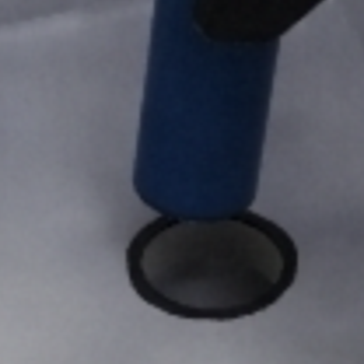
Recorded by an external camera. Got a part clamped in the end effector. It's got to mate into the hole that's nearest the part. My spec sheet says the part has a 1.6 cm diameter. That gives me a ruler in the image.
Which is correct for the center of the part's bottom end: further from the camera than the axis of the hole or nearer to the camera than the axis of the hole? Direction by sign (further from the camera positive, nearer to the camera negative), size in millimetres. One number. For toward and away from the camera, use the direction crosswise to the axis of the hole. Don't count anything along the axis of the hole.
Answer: 3
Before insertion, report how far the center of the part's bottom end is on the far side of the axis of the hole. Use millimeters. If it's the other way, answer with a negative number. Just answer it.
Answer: 3
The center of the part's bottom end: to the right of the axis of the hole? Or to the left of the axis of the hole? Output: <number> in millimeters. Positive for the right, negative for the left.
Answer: -2
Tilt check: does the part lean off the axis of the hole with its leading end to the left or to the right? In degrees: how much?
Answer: left, 5 degrees
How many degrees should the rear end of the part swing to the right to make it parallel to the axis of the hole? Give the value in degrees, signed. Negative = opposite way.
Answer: -5
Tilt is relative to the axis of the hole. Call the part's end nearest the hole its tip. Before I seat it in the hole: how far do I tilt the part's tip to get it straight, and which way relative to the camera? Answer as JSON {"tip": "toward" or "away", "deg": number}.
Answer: {"tip": "away", "deg": 3}
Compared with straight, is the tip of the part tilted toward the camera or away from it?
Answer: The tip is tilted 3° toward the camera.
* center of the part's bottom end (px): (194,186)
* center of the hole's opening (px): (211,260)
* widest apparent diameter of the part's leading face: 125 px
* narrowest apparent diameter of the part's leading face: 77 px
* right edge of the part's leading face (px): (256,191)
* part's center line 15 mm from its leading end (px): (207,93)
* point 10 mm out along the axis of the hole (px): (213,203)
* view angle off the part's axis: 52 degrees
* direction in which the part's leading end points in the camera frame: [-0.02, 0.75, 0.66]
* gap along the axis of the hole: 10 mm
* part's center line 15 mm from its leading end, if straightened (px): (196,97)
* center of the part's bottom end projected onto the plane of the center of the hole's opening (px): (193,244)
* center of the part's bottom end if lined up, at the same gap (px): (213,202)
